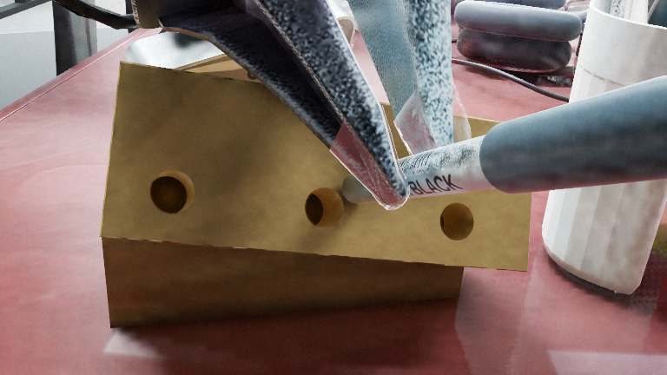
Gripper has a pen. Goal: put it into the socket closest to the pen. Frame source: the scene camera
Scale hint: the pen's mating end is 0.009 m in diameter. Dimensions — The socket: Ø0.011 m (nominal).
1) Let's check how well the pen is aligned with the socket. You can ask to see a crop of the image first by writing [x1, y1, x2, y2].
[280, 140, 430, 290]
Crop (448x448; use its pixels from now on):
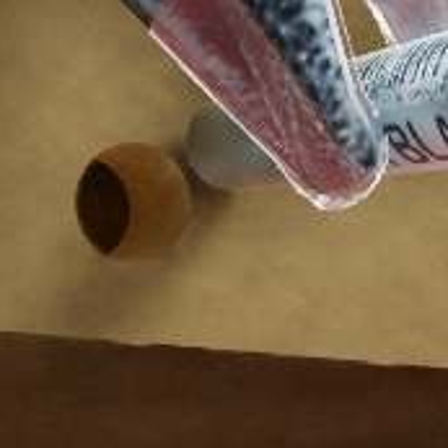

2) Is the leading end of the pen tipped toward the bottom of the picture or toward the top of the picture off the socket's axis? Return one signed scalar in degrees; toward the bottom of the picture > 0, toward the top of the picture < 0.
0

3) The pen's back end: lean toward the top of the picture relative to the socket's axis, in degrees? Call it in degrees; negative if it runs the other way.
0

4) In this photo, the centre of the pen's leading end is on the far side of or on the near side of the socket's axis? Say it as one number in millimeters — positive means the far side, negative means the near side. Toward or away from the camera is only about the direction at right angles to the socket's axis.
9

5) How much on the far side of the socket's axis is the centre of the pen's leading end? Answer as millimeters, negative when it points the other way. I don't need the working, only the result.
9

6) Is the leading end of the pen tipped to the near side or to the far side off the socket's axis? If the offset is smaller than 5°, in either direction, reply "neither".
neither

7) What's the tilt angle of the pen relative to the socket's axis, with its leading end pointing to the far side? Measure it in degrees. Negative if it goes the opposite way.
1

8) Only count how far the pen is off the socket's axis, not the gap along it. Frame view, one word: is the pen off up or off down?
up
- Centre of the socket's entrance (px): (133, 202)
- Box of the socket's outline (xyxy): [75, 142, 190, 262]
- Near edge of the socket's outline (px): (76, 212)
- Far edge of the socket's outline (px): (189, 192)
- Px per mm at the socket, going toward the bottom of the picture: 10.9
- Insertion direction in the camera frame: [-0.31, 0.07, 0.95]
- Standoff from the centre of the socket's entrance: 2 mm
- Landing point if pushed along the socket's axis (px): (219, 145)
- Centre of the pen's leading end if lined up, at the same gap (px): (140, 201)
